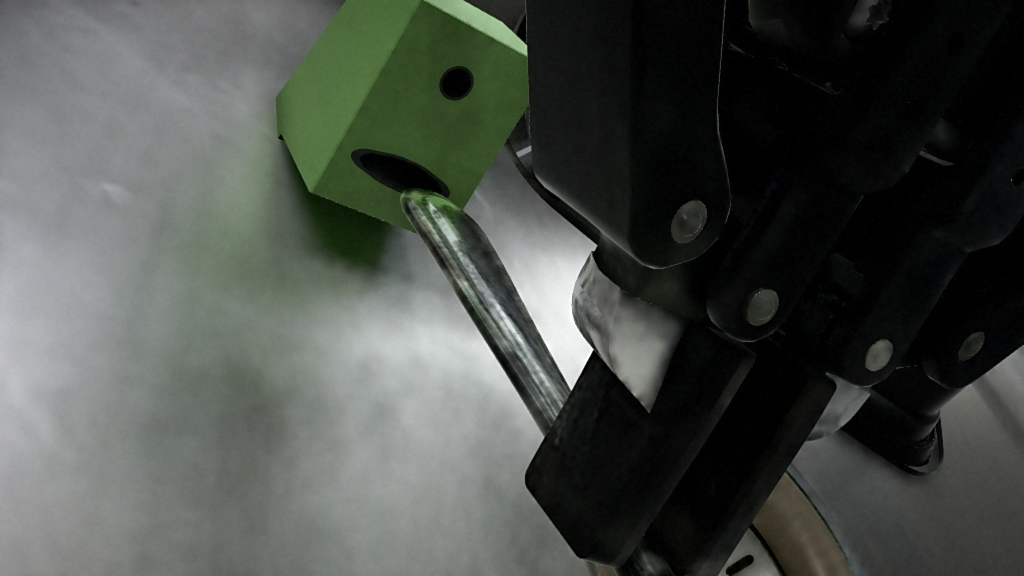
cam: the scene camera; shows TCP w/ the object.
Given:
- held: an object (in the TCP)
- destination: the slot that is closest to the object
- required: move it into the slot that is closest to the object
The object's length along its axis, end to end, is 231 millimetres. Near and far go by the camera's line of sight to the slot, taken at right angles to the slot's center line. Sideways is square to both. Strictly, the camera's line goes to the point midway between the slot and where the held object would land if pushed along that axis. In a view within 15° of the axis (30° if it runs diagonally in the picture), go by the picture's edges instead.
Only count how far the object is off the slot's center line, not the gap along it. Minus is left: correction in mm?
-2.9 mm
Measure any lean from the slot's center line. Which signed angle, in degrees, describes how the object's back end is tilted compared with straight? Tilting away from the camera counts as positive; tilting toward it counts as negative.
+2.3°
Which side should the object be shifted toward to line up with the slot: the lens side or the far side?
the far side
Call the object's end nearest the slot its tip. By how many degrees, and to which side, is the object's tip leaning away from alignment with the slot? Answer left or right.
2.2 degrees, right
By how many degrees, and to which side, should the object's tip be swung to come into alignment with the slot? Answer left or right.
2.2 degrees, left
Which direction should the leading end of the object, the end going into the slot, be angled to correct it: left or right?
left
